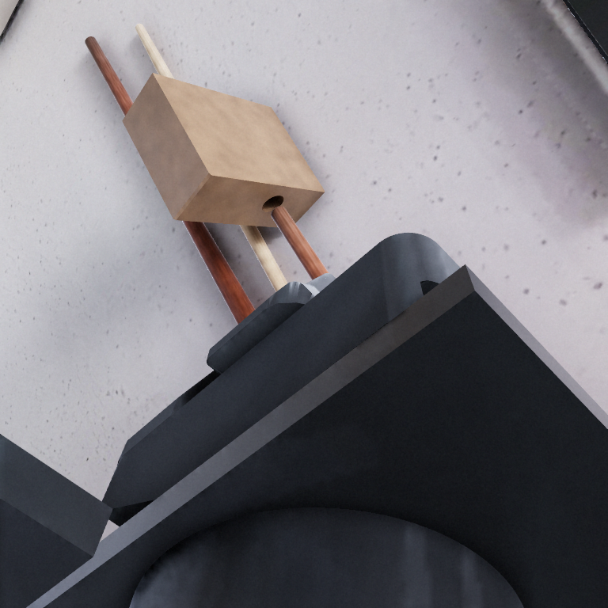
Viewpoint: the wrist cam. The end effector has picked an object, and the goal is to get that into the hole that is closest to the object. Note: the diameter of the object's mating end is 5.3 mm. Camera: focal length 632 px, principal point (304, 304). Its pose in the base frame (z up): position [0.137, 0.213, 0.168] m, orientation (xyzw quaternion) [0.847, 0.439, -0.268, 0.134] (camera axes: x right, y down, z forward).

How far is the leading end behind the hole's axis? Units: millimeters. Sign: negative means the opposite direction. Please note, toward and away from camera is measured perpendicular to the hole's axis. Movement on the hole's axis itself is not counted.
0
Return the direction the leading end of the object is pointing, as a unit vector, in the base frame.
[-1.00, 0.00, 0.10]
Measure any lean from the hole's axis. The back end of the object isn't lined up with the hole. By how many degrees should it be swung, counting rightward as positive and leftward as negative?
-2°
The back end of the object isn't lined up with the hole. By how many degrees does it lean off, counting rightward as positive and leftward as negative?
+2°
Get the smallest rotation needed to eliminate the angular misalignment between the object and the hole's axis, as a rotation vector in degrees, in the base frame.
[0, -6, 0]
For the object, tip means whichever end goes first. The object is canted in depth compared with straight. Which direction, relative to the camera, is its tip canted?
Toward the camera
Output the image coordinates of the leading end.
(276, 209)
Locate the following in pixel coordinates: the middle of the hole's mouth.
(272, 203)
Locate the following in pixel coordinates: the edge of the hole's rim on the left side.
(262, 210)
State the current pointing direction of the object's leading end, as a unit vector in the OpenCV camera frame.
[-0.52, -0.81, 0.26]
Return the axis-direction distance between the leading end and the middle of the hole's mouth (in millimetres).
2 mm
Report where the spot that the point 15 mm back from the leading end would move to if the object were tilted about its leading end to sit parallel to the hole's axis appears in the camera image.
(300, 249)
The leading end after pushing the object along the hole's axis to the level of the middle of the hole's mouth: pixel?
(272, 203)
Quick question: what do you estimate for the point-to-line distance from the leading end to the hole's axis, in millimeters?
0 mm
